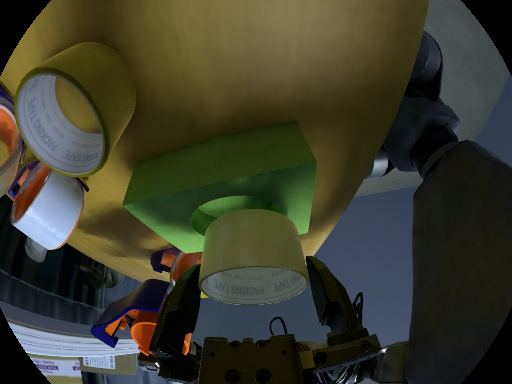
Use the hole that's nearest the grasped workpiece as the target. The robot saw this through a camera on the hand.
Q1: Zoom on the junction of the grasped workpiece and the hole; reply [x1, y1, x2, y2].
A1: [140, 170, 330, 360]
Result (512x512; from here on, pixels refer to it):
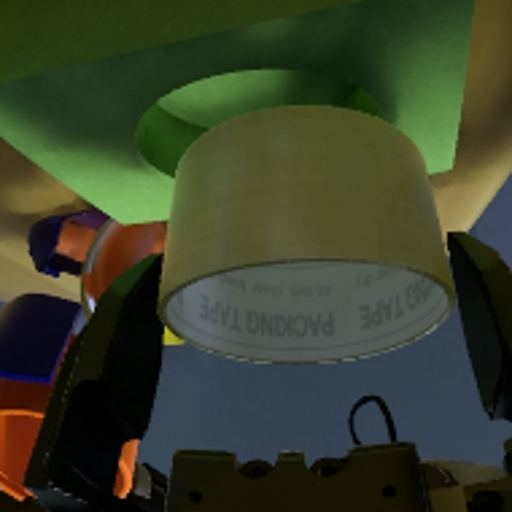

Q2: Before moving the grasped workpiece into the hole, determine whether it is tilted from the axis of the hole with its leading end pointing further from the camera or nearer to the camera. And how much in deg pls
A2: further, 13 degrees

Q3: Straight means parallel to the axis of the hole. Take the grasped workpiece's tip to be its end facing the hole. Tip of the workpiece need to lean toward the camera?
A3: Yes

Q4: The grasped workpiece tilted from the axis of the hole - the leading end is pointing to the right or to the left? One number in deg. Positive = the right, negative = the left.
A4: +4

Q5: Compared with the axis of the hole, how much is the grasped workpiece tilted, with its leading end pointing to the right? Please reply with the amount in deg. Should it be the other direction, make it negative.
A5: +4

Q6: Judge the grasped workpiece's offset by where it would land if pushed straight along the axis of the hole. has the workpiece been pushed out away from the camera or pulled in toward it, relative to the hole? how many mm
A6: pushed out away from the camera, 3.3 mm

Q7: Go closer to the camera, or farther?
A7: Closer.

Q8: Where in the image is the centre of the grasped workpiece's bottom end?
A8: (301, 192)

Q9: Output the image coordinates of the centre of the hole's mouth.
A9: (261, 142)

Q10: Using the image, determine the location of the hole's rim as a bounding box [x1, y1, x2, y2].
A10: [135, 70, 384, 191]

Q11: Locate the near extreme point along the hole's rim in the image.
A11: (250, 70)

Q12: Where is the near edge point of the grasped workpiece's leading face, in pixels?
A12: (299, 103)

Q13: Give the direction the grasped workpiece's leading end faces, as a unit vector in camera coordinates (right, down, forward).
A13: [-0.05, -0.64, 0.76]

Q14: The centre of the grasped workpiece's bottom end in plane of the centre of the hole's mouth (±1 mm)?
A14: no

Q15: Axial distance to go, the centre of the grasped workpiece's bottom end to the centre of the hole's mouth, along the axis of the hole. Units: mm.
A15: 17.5 mm

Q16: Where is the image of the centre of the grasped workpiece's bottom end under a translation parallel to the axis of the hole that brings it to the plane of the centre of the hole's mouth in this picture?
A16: (295, 144)

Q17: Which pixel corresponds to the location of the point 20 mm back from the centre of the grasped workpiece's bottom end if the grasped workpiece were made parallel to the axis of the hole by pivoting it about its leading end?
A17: (309, 252)
